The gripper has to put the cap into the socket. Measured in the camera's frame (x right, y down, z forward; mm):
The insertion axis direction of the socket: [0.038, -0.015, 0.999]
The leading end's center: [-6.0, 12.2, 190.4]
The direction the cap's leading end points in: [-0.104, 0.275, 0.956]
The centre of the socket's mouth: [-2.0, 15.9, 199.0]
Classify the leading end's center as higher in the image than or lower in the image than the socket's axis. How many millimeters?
3.8 mm higher
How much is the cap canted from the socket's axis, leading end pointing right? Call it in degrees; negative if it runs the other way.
-8
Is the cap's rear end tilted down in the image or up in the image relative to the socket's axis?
up
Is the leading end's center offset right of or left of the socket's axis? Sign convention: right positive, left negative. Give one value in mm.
-3.7
